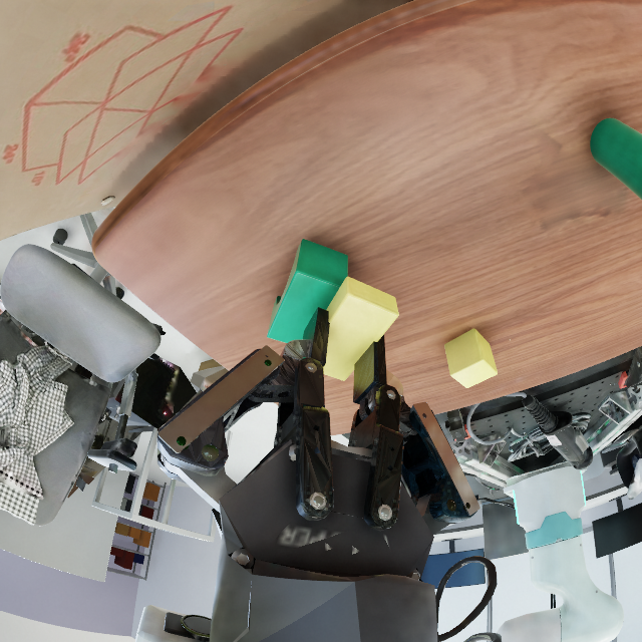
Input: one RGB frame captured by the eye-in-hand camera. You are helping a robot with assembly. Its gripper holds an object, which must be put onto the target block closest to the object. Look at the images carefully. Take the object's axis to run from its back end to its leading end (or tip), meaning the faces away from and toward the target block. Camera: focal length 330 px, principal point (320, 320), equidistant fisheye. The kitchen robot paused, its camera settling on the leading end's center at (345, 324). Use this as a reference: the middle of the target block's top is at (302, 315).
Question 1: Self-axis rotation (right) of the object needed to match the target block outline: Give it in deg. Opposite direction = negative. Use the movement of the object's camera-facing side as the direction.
-1
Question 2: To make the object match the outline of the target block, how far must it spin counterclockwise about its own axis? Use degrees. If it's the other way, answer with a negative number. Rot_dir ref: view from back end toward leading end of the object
1
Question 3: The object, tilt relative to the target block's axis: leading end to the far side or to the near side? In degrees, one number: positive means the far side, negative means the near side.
6
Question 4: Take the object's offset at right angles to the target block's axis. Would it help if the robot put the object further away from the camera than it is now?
Yes
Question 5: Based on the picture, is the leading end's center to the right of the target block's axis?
yes
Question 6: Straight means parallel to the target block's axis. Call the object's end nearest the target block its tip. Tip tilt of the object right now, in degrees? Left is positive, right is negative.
-2°
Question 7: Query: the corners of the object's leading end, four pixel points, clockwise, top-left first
(346, 274), (396, 296), (344, 363), (302, 348)
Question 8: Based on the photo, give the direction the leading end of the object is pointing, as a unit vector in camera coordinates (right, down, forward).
[0.09, -0.67, 0.74]
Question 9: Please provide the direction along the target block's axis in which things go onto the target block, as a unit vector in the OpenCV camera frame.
[0.07, -0.75, 0.66]
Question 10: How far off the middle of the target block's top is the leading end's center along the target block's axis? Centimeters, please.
0.5 cm
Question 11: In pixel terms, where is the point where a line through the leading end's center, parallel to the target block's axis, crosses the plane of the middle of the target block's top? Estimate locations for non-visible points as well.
(345, 317)
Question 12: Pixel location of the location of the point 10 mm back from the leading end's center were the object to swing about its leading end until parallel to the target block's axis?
(345, 338)
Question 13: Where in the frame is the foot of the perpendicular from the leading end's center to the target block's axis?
(301, 322)
